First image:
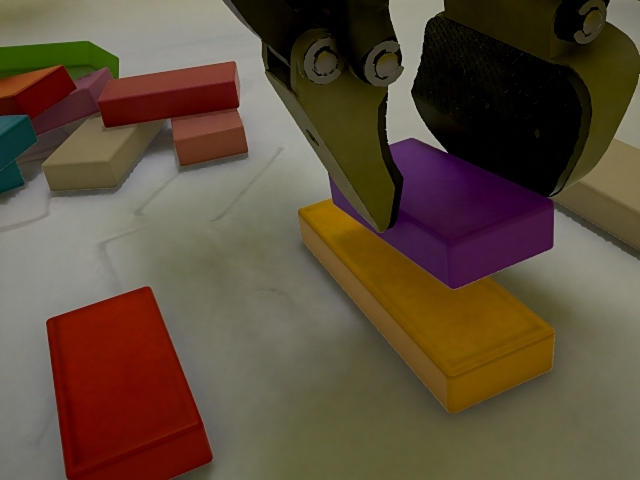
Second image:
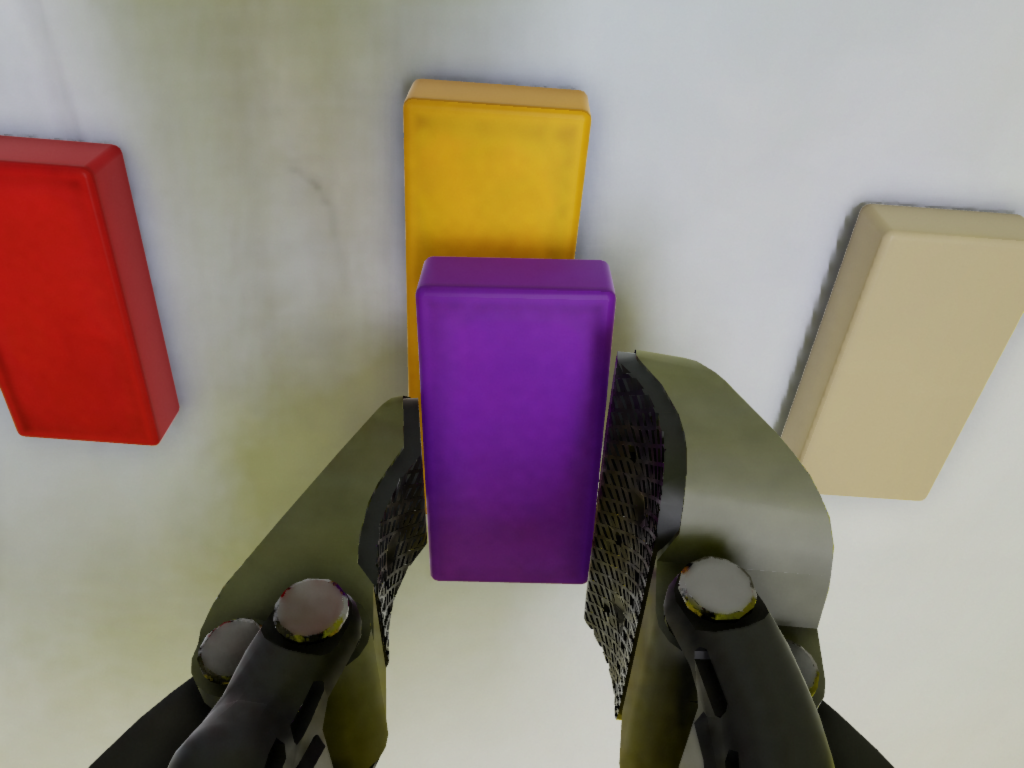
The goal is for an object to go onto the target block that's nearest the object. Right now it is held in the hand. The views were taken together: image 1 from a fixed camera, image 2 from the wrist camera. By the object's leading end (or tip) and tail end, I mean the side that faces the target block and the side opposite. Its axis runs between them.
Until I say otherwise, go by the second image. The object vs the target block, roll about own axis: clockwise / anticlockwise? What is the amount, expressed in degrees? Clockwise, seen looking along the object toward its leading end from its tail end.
Anticlockwise, 3°
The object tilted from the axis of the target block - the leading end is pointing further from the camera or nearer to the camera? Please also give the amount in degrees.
Further, 4°
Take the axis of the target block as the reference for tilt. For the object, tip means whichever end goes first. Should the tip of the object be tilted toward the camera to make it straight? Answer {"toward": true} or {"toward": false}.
{"toward": true}
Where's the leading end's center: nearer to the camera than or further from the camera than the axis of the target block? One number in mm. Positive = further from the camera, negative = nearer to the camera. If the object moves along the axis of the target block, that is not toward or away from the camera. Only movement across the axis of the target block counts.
5
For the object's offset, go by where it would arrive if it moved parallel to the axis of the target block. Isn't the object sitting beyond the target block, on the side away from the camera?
Yes
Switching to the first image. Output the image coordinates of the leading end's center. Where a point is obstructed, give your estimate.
(431, 224)
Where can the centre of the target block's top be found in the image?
(404, 258)
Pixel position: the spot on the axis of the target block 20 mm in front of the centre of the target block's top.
(400, 195)
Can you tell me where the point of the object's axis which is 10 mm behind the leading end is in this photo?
(428, 189)
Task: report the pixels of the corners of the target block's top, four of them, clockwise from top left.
(294, 208), (376, 181), (560, 329), (449, 377)
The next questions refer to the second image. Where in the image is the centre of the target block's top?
(485, 350)
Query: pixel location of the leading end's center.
(513, 412)
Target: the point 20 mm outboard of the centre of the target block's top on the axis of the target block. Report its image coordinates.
(478, 417)
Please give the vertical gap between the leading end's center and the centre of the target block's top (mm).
12 mm
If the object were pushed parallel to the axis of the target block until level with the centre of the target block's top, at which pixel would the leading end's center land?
(514, 374)
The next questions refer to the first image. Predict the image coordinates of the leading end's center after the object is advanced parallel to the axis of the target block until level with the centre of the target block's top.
(433, 260)
